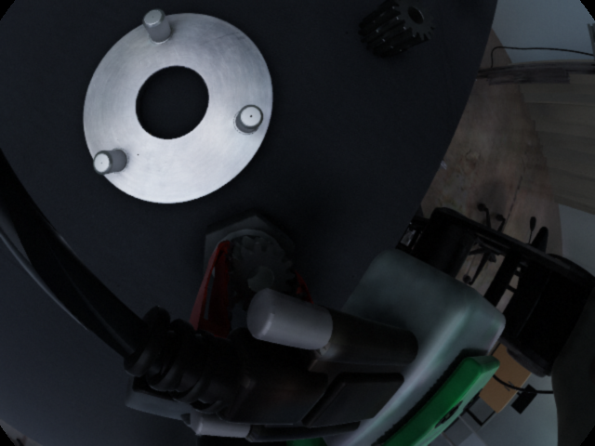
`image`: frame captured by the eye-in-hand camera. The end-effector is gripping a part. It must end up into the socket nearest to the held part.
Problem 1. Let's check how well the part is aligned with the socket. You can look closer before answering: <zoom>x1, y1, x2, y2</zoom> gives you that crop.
<zoom>210, 200, 320, 310</zoom>
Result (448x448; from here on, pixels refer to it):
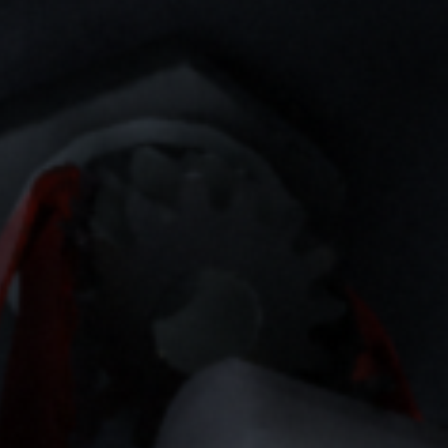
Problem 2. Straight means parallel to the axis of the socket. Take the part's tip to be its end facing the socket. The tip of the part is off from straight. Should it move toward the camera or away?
toward
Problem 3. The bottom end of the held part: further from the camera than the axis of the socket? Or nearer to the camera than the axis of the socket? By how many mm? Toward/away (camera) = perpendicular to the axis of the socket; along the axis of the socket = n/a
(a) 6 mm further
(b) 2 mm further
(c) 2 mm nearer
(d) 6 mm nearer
c
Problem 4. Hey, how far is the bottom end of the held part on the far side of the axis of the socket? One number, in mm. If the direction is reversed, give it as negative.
-2
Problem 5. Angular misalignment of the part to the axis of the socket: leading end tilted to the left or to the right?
left
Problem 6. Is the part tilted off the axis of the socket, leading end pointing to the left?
yes
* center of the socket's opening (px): (154, 263)
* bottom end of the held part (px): (155, 275)
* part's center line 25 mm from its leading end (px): (206, 322)
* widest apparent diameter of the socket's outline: 255 px
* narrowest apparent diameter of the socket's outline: 228 px
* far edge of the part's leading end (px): (189, 389)
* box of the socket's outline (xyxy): [26, 143, 279, 372]
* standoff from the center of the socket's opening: 9 mm
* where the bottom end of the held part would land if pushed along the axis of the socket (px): (149, 252)
